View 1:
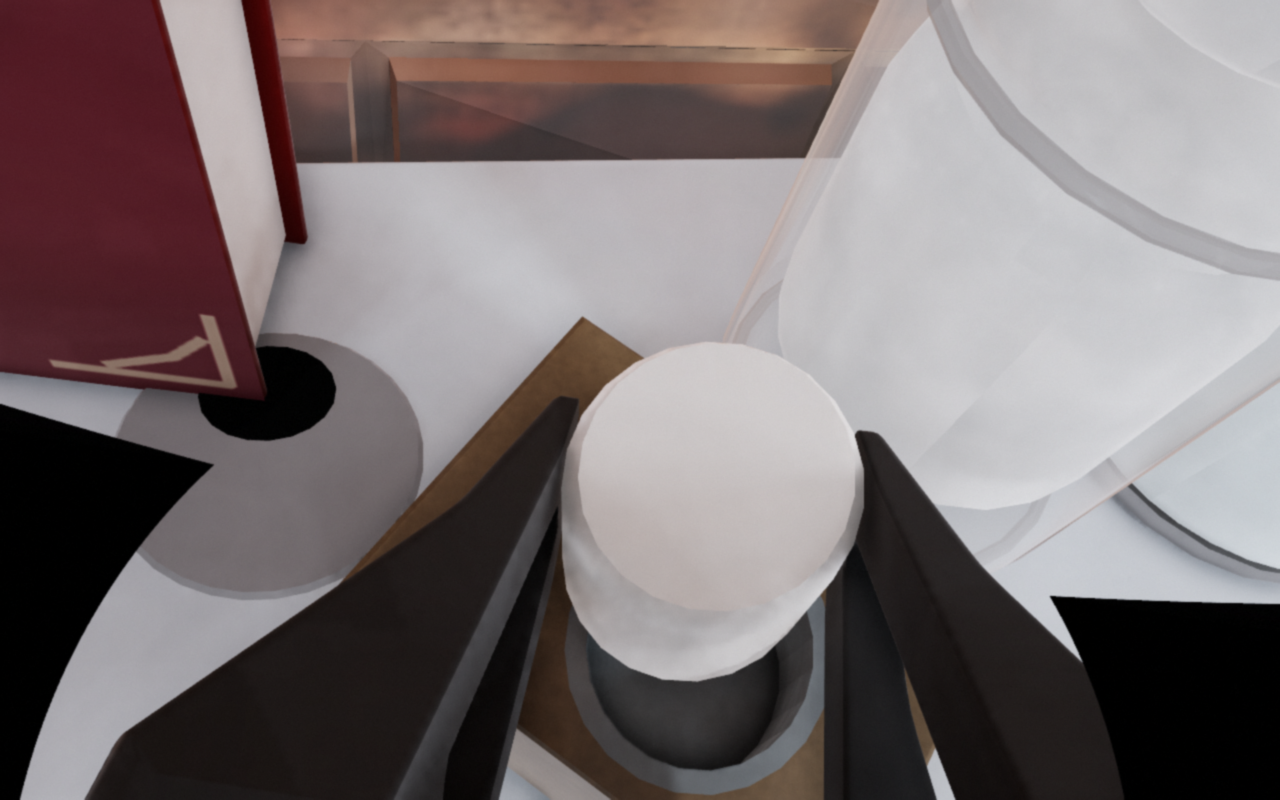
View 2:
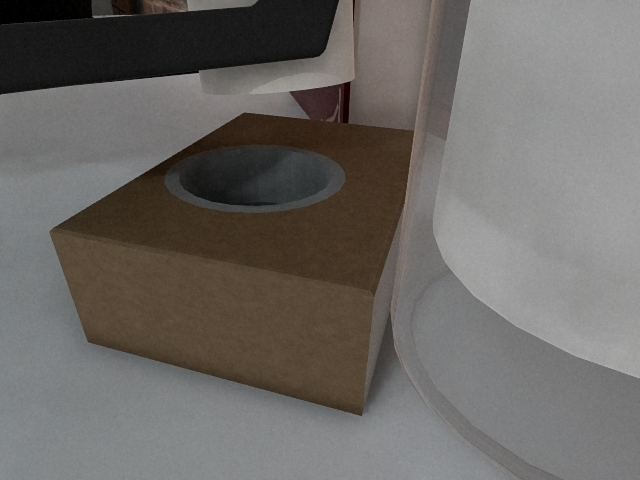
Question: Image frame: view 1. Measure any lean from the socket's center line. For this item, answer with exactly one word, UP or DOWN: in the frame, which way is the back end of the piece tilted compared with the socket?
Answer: DOWN
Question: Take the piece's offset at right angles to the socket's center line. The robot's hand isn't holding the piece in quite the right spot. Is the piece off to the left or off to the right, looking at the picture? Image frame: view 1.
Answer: It's off to the left.
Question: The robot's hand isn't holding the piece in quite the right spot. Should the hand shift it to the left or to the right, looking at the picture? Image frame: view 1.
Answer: It should shift it to the right.
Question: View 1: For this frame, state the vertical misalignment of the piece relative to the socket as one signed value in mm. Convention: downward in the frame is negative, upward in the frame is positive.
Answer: +7.8 mm
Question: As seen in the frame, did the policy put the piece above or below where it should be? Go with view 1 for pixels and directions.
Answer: Above
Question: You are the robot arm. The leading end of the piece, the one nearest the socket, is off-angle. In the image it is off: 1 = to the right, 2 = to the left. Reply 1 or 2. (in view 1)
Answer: 1
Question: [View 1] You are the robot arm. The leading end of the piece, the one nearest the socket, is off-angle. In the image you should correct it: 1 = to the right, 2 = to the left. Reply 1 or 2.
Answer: 2
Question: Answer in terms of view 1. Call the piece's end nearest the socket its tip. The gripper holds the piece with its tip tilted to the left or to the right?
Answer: The tip is tilted to the right.
